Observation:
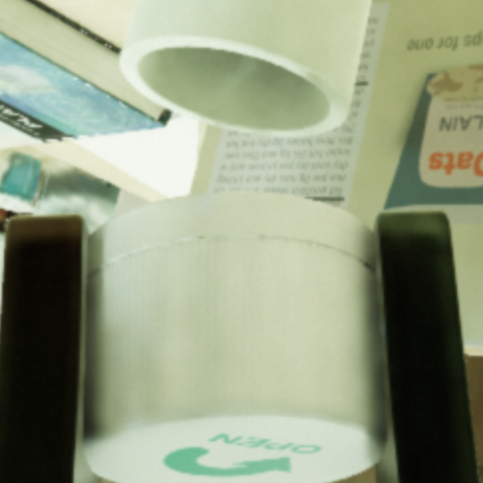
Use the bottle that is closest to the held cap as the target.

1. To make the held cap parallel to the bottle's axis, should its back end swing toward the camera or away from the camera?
Away
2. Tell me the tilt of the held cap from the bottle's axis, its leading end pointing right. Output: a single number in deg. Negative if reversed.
-13
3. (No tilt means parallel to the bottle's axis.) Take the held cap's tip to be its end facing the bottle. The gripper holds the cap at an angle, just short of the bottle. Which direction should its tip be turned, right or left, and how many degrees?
Right, 13 degrees
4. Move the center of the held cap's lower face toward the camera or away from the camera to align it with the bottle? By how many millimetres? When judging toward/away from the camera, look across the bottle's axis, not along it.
Toward, 2 mm
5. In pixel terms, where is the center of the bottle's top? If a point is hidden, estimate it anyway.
(233, 91)
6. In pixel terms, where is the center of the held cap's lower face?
(231, 256)
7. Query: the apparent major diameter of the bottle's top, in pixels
234 px
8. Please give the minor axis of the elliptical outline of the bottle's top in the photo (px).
85 px
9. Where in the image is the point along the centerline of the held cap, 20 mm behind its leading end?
(235, 451)
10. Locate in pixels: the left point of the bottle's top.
(117, 64)
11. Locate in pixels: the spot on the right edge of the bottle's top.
(348, 119)
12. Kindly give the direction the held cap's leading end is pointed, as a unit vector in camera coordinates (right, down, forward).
[-0.03, -0.85, 0.52]
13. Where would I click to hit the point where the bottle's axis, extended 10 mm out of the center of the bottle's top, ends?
(212, 178)
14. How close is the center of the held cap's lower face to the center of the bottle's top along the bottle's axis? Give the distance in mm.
17 mm
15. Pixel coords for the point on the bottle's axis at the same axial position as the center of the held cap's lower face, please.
(196, 244)
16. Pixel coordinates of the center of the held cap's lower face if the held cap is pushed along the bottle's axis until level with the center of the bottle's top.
(265, 105)
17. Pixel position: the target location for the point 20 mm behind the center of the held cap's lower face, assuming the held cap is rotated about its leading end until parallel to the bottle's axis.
(185, 453)
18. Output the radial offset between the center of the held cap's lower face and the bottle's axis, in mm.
4 mm
